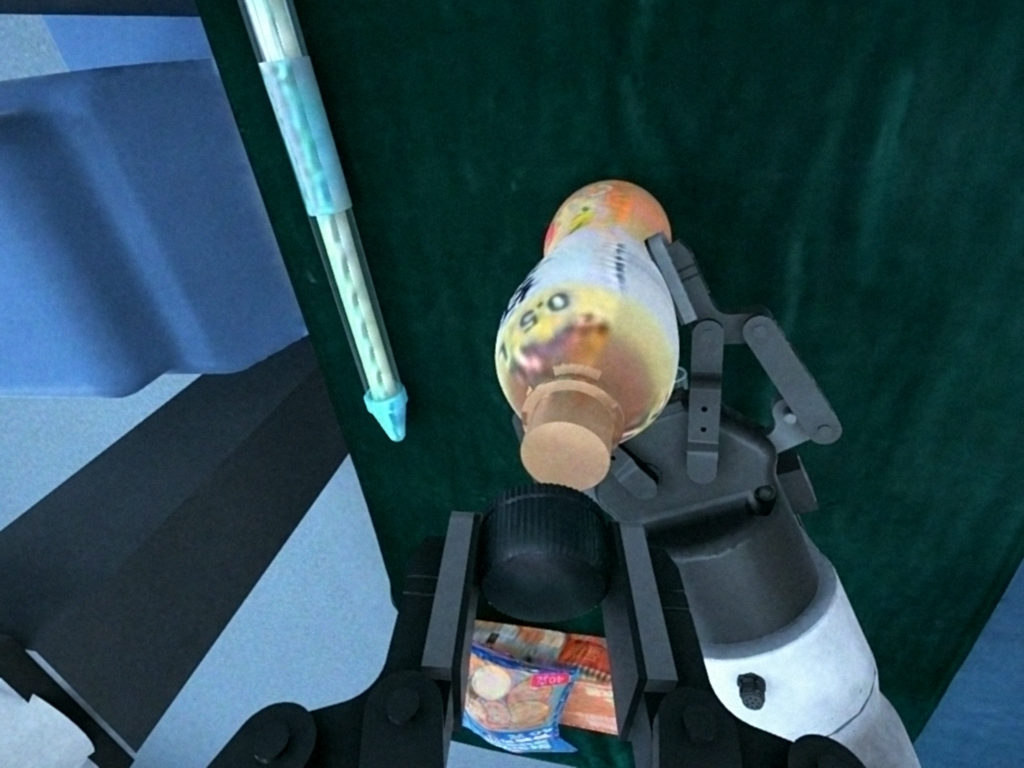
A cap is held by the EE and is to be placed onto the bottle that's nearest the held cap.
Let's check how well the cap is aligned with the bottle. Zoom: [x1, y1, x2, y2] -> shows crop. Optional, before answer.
[420, 390, 670, 640]
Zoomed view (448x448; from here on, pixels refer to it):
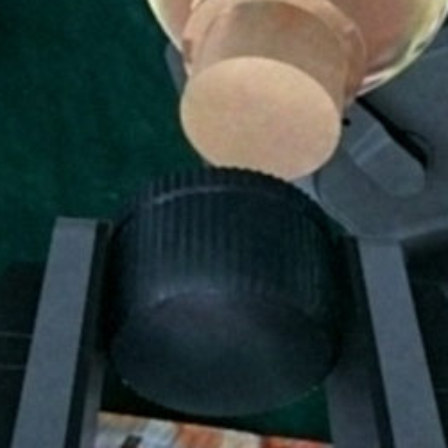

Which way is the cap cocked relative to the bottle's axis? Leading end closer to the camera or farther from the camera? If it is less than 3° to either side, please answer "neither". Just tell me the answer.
neither

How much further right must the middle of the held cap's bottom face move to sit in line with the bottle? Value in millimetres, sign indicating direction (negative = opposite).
2

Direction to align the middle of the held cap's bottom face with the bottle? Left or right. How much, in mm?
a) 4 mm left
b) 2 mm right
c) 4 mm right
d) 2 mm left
b

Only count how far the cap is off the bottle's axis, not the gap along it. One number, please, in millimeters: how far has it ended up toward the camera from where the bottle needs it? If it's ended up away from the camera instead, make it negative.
-1 mm

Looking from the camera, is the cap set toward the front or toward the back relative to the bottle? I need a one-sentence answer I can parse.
It is set toward the back.

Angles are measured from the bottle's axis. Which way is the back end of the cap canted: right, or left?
It's canted right.

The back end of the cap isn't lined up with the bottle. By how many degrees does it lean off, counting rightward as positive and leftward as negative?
+10°

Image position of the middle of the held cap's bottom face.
[220, 242]

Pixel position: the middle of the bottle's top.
[258, 122]

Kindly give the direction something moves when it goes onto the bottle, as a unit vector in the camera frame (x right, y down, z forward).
[0.21, -0.54, 0.81]

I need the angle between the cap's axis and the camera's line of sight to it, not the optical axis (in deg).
51°

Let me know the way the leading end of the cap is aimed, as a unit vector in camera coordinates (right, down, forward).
[0.04, -0.60, 0.80]

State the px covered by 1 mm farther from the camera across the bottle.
4.9

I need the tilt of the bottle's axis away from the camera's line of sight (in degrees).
42°

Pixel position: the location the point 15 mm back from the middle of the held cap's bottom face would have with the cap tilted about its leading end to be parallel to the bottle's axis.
[199, 336]

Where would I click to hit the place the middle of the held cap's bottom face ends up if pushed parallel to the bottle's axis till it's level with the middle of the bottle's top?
[246, 123]
